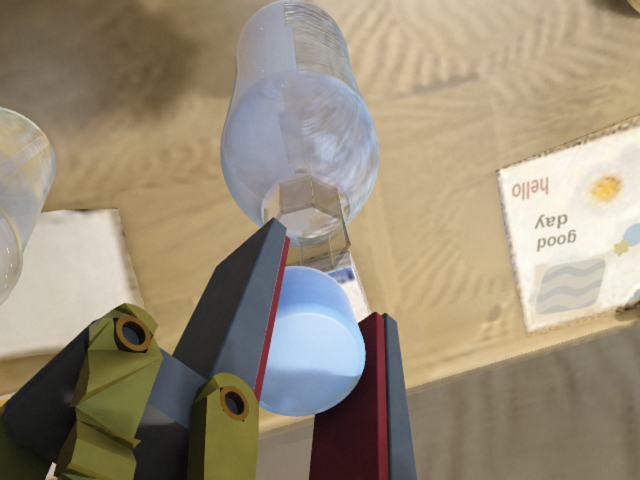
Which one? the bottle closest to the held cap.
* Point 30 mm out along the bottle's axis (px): (312, 302)
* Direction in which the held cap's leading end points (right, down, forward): [-0.14, -0.36, 0.92]
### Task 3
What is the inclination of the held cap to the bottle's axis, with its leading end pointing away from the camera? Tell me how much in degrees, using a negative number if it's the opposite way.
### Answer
10.3
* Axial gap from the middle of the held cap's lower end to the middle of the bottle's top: 30.1 mm
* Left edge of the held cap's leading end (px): (232, 325)
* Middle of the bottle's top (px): (307, 241)
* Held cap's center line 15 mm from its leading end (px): (298, 348)
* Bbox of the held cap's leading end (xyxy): [231, 264, 351, 370]
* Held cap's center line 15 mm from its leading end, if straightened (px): (293, 358)
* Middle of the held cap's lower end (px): (292, 319)
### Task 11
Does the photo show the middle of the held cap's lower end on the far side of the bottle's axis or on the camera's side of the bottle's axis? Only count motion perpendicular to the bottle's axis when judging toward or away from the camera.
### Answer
Far side
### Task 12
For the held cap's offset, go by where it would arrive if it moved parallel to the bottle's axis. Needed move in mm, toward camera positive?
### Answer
5.3 mm
